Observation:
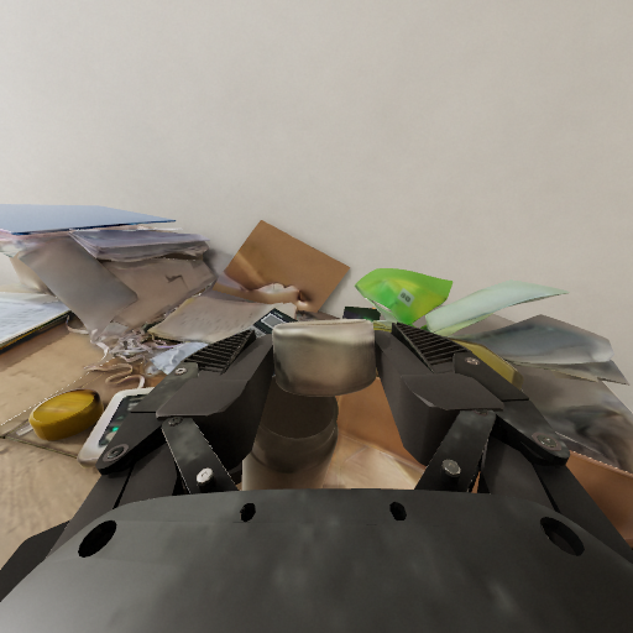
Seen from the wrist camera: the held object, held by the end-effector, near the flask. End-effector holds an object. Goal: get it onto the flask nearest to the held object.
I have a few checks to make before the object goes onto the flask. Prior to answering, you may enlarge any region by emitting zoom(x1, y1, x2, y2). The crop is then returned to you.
zoom(190, 270, 400, 480)
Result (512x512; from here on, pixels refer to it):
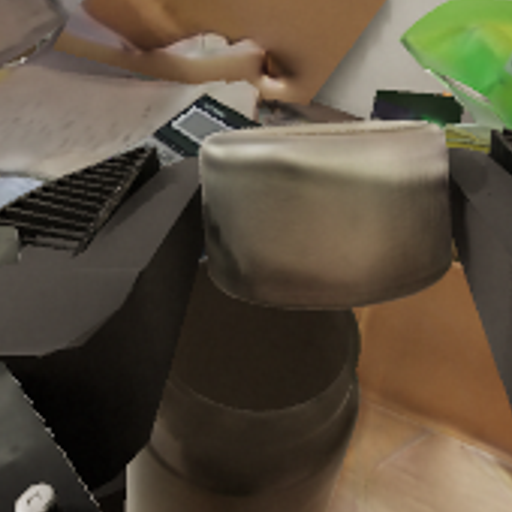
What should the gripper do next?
Tilt the object's rear end 13.9° right and 24.2° to the near side, pivoting on its lower end. Move the object 15.5 mm left and 10.3 mm to the near side. Then push it straight on.
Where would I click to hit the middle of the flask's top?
(256, 324)
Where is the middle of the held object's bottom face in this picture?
(329, 265)
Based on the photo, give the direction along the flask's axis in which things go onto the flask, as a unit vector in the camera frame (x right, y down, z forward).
[-0.15, 0.89, 0.44]
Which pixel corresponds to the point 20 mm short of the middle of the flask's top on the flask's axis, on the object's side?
(266, 264)
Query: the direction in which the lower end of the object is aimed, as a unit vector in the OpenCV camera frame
[0.05, 1.00, 0.02]
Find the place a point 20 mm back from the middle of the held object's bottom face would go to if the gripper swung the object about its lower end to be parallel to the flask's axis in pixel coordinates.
(343, 202)
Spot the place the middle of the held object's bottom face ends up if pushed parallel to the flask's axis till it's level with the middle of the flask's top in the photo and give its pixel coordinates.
(320, 306)
